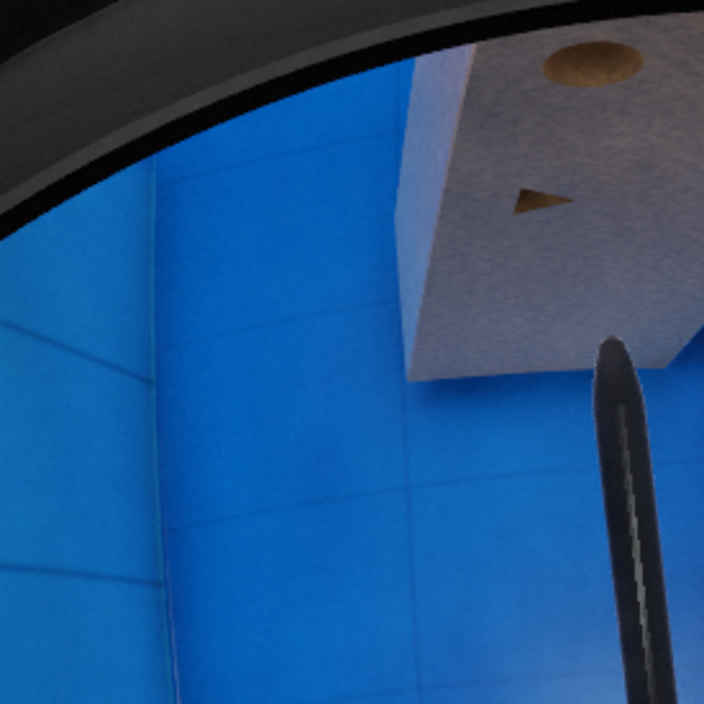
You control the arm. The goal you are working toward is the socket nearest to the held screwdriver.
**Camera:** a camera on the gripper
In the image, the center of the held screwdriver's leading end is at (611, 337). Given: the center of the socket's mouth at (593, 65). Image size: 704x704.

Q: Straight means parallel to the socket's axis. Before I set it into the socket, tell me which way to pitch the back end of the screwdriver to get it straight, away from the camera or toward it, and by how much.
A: Toward the camera by 3°
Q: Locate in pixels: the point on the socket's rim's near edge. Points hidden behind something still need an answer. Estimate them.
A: (591, 41)
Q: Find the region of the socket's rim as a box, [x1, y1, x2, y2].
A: [541, 41, 643, 87]
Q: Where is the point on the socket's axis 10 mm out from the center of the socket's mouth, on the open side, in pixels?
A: (601, 158)
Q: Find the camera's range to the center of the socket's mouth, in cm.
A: 11.7 cm
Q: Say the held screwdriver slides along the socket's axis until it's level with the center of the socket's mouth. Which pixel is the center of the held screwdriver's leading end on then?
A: (586, 65)
